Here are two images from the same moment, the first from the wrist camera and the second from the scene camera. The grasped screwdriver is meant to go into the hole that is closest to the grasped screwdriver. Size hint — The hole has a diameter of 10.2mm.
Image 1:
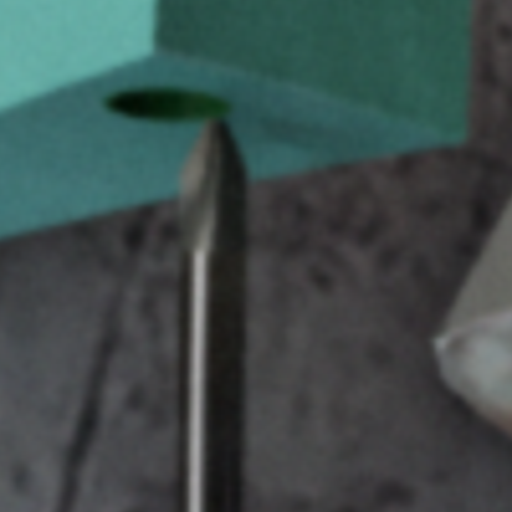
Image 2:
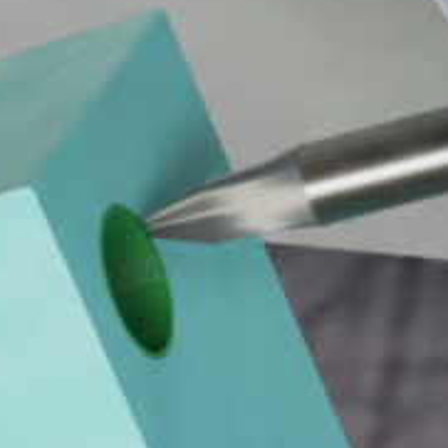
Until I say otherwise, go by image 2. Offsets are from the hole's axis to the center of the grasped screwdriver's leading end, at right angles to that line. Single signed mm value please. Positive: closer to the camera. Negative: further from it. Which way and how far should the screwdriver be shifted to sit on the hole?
2.6

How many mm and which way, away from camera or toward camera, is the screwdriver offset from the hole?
2.6 mm away from the camera.

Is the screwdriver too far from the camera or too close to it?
Too far from the camera, by 2.6 mm.

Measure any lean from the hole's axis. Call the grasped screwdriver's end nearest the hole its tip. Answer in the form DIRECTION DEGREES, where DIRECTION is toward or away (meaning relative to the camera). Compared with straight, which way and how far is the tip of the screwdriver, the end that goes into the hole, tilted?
toward 6

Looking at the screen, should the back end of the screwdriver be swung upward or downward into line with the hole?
upward

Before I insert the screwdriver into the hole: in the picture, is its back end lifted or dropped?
Dropped

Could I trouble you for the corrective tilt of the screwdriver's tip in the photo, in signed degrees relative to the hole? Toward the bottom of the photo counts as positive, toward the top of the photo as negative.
+2°

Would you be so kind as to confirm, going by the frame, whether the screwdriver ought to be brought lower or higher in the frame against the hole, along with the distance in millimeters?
Lower, 3.3 mm

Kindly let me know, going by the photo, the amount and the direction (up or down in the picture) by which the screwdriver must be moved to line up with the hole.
Down, 3.3 mm

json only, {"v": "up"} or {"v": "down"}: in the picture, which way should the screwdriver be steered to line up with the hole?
{"v": "down"}
